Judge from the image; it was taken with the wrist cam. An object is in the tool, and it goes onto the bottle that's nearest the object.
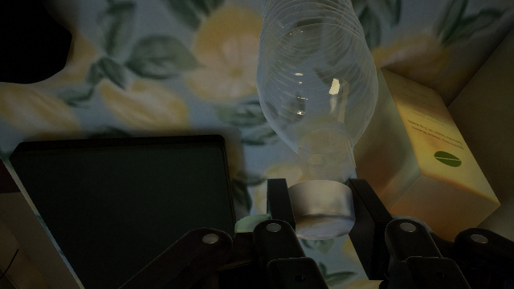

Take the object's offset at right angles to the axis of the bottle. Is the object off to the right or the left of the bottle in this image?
The left
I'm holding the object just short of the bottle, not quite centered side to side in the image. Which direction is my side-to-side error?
Leftward.
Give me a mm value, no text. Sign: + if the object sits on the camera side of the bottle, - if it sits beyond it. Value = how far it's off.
-1.5
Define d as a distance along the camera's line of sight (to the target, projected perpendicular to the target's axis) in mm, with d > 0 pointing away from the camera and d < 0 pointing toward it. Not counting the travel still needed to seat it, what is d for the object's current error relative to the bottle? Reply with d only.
1.5
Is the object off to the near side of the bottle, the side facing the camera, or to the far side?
far
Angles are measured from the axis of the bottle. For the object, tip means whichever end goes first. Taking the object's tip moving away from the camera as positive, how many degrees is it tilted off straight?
-19°
